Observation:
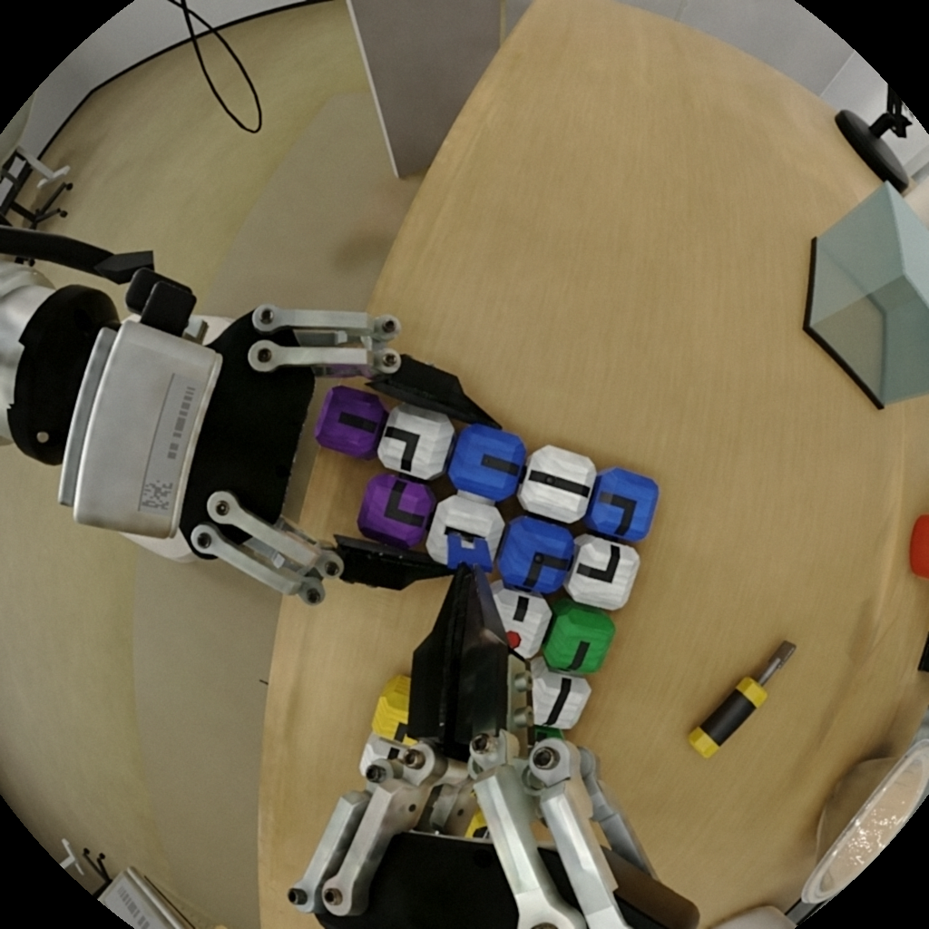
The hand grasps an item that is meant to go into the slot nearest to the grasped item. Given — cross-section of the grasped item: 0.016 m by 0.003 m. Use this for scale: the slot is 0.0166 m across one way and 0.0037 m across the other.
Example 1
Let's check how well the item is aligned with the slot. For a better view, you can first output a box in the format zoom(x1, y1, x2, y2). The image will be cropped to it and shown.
zoom(420, 500, 520, 600)
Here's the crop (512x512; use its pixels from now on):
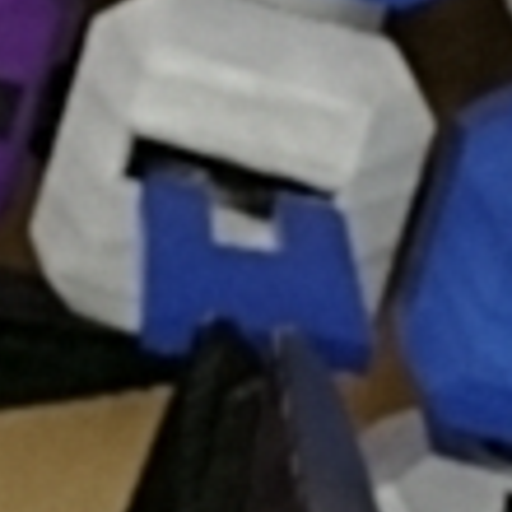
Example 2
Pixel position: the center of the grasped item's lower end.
[238, 192]
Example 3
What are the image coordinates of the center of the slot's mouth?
[228, 186]
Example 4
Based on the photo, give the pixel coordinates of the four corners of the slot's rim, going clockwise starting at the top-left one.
[134, 131], [337, 193], [322, 240], [120, 178]
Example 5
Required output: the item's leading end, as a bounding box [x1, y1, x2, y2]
[140, 167, 335, 217]
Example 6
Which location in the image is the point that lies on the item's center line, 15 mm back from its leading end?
[251, 292]
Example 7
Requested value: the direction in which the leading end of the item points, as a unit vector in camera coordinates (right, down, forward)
[-0.06, -0.31, 0.95]
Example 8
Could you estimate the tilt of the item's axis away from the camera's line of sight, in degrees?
29°
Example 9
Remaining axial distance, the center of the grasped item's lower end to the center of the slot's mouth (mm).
Hard to tell from nearly end-on: probably 0 to 10 mm. A look from the side would settle it.
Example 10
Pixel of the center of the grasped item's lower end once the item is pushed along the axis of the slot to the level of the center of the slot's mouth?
[239, 188]
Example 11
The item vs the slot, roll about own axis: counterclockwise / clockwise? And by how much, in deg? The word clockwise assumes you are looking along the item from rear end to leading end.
Counterclockwise, 6°
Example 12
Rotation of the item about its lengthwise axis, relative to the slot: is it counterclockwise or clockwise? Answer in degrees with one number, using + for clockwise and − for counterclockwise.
-6
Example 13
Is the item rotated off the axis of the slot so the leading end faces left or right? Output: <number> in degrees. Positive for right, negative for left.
-5
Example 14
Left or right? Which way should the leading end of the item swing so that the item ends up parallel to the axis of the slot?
Right
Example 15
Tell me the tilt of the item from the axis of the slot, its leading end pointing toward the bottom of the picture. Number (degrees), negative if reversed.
-22
